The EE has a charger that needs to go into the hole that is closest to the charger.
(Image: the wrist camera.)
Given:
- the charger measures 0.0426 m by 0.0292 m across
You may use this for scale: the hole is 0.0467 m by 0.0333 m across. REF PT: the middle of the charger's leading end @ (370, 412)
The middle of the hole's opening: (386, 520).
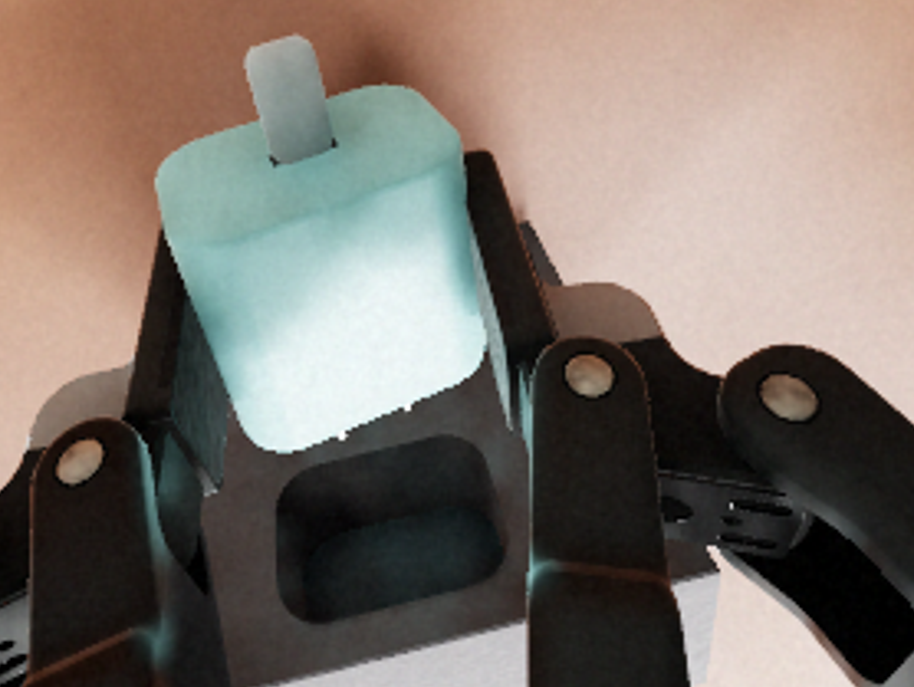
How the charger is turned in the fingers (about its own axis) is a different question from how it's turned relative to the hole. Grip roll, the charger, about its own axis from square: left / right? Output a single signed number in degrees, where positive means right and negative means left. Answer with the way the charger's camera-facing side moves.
16.0

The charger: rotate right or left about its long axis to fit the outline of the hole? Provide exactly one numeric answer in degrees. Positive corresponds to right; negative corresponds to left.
-11.8

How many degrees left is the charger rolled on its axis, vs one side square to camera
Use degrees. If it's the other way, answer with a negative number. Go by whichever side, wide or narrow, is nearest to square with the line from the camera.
-7.7

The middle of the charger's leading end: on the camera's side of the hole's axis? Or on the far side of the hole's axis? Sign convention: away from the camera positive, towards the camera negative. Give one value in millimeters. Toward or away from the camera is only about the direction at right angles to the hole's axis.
0.6

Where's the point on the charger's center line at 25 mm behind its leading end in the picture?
(345, 314)

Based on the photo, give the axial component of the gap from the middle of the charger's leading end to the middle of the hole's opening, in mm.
32.3

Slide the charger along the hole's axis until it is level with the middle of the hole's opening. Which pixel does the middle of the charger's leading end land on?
(398, 513)

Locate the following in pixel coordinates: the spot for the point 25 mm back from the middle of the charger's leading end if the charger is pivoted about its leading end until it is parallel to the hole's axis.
(344, 315)

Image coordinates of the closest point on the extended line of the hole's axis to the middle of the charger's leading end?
(357, 419)
